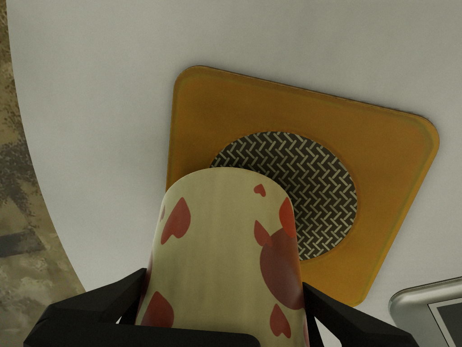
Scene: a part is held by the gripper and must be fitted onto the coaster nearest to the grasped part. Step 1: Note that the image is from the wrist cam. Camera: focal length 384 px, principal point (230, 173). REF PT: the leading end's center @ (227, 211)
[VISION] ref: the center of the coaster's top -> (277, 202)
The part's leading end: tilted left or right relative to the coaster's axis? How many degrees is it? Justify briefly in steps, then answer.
Leading end at (227, 211)
50 mm back along its center line: (223, 285)
If it were straight, that would be at (202, 266)
The difference has a component of 26.1 px right
At about 1.95 px/mm, that's 26.1 / 1.95 = 13.4 mm
Its tail end leans asin(13.4 / 50) = 16° that way, so its leading end points left
Final answer: 16° left

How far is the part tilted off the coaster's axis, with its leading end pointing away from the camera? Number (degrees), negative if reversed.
-13
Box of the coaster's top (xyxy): [159, 59, 453, 315]
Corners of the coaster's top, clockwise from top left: (174, 59), (453, 123), (358, 315), (159, 254)
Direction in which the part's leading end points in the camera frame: [0.03, -0.71, 0.70]
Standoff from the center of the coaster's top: 20.9 mm
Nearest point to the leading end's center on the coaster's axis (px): (271, 221)
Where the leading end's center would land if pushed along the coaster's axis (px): (235, 193)
